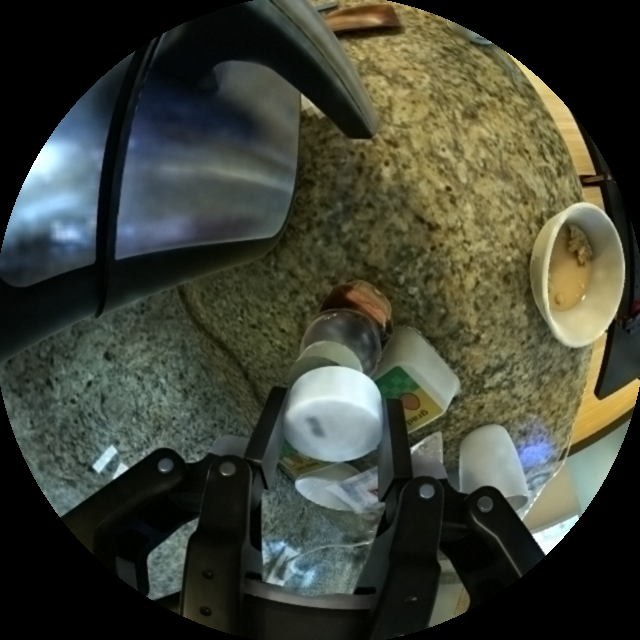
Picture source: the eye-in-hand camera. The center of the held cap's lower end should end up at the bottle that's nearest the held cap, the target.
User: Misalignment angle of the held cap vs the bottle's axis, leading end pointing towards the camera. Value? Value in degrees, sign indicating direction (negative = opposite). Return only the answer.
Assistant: -5
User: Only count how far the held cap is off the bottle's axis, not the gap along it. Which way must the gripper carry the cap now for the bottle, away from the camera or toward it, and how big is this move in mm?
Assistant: Away from the camera, 3.3 mm.
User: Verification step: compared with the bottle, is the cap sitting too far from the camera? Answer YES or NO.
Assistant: NO
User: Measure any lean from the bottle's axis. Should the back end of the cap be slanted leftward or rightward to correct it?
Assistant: It should be slanted leftward.
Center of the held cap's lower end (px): (335, 403)
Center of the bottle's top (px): (321, 387)
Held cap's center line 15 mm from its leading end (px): (332, 428)
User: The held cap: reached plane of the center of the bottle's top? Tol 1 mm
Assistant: No
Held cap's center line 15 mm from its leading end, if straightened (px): (324, 427)
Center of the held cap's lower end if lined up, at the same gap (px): (314, 399)
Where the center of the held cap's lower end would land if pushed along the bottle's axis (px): (340, 391)
